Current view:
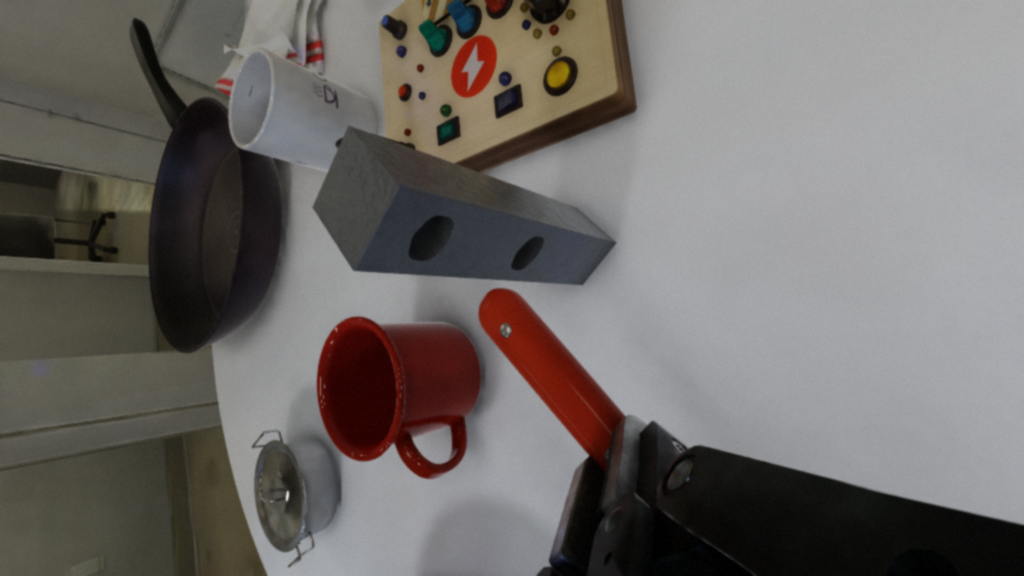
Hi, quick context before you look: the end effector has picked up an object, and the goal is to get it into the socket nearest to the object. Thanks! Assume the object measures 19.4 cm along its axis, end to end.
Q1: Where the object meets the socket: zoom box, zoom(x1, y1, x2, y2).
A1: zoom(320, 190, 610, 480)
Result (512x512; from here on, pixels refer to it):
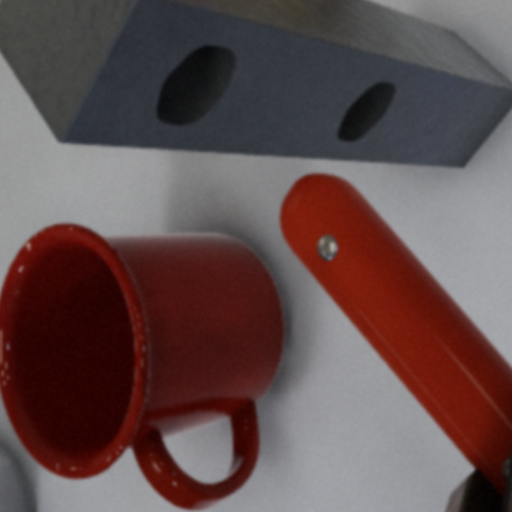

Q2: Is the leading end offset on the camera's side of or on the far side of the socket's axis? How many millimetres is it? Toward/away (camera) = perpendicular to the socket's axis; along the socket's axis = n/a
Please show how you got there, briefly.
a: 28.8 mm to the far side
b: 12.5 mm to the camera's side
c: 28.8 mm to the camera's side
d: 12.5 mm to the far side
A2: Leading end at x=296, y=187, socket at x=196, y=86
Gap along the axis ≈ 26.2 mm
Pushed straight in, it lands at x=229, y=107
Its miss has a component of 36.5 px away from the camera
Scale that way ≈ 2.93 px/mm
Offset = 36.5 / 2.93 = 12.5 mm
Answer: d

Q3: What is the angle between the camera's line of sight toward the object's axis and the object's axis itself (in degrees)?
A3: 61

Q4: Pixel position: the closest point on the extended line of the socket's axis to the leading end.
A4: x=265, y=171
